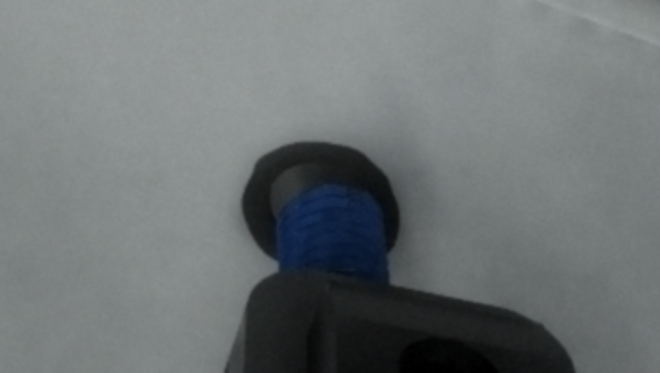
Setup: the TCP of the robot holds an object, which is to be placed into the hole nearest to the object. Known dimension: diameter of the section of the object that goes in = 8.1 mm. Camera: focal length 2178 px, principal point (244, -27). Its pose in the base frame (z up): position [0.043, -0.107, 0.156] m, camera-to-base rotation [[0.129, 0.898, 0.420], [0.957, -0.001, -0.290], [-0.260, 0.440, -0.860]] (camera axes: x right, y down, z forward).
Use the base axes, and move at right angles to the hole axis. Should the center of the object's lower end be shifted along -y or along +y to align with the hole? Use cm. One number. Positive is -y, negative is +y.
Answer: +0.2

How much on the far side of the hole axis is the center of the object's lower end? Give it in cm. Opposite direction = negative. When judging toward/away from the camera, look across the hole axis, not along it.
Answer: -0.3

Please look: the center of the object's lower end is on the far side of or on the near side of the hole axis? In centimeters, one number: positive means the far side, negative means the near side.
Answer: -0.3

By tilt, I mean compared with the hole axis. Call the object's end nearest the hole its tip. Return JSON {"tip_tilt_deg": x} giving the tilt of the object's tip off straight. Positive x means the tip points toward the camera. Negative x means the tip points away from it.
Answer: {"tip_tilt_deg": 3}

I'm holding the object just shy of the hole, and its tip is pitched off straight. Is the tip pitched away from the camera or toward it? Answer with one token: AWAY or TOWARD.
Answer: TOWARD

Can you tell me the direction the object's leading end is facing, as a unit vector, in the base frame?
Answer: [-0.19, -0.26, -0.94]

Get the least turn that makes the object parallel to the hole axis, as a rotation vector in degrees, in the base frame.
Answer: [15, -11, 0]

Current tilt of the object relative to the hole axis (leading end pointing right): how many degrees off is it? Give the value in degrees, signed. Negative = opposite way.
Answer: -19

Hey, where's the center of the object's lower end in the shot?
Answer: (329, 220)

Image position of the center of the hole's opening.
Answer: (321, 211)

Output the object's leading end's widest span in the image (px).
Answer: 107

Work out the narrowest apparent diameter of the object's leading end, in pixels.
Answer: 78

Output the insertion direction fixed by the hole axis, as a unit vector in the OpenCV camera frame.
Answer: [0.26, -0.44, 0.86]

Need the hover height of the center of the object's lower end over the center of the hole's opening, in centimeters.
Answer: 0.5

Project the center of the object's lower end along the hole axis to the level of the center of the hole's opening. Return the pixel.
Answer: (343, 187)
